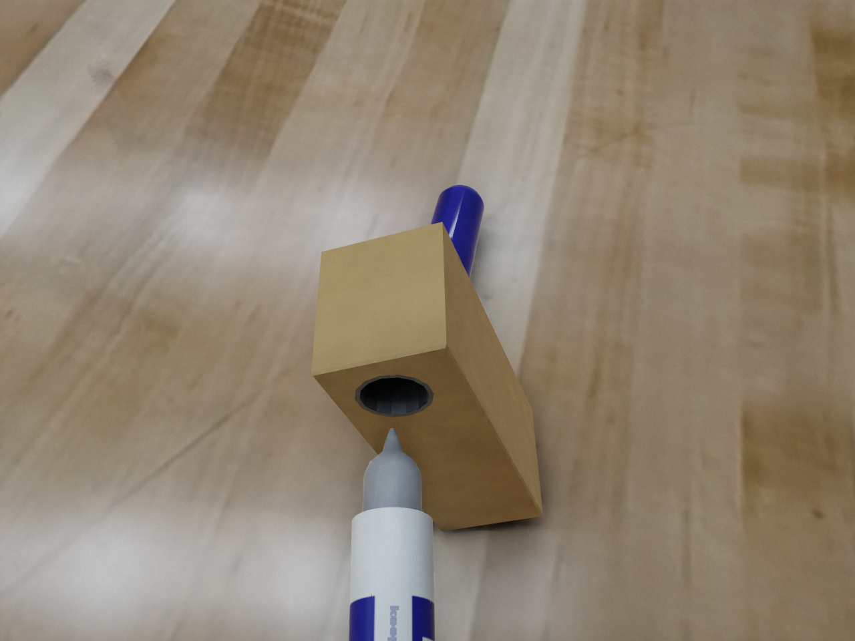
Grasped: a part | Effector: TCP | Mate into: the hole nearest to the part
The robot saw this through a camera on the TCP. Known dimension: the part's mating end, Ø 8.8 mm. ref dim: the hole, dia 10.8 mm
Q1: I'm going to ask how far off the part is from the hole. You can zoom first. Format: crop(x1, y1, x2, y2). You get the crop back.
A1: crop(240, 280, 560, 600)
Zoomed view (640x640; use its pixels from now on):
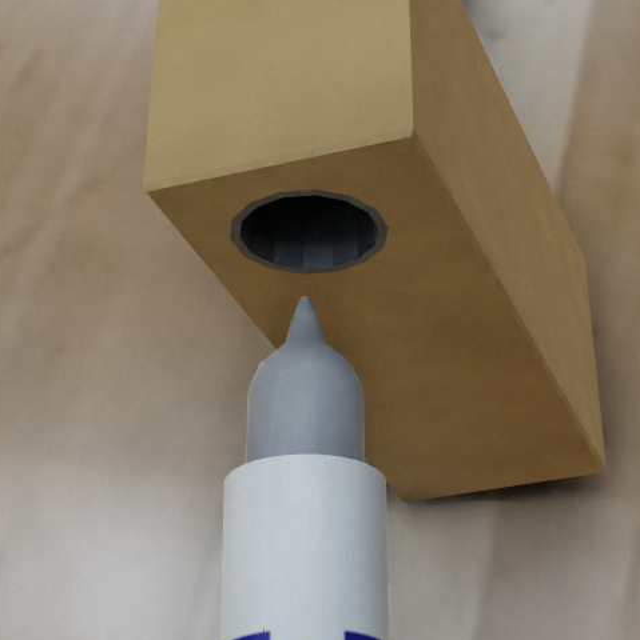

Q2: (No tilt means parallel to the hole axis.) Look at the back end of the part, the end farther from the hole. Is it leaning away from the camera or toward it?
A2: Away

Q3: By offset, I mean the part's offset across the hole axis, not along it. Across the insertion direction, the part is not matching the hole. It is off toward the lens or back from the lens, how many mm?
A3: Back from the lens, 3.4 mm.
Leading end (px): (305, 298)
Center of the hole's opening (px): (309, 233)
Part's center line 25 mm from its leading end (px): (304, 623)
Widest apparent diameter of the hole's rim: 138 px
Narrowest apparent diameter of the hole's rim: 72 px
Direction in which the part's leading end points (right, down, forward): [-0.02, -0.84, 0.55]
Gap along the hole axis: 3.8 mm
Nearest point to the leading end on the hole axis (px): (308, 276)
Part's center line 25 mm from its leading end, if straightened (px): (300, 616)
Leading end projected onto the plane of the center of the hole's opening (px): (305, 256)
